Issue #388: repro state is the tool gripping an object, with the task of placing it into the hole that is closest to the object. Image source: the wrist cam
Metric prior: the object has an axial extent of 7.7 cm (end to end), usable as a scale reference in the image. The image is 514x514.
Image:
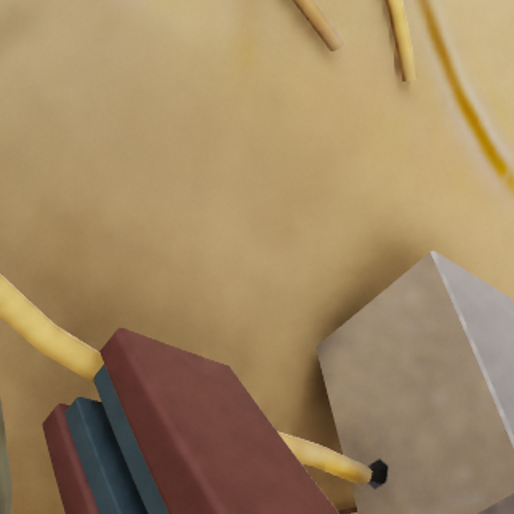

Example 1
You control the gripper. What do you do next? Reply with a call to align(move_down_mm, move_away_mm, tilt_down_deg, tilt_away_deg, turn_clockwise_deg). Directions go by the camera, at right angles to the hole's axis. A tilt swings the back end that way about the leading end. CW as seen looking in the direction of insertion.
align(-0.8, -2.7, 6, 5, 0)
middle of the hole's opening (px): (377, 473)
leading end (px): (364, 475)
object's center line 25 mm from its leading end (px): (269, 437)
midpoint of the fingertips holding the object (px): (146, 412)
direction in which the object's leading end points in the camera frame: [0.63, 0.48, 0.61]
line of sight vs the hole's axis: 43°
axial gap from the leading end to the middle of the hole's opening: 0.4 mm
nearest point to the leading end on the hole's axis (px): (376, 473)
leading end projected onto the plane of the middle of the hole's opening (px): (365, 476)
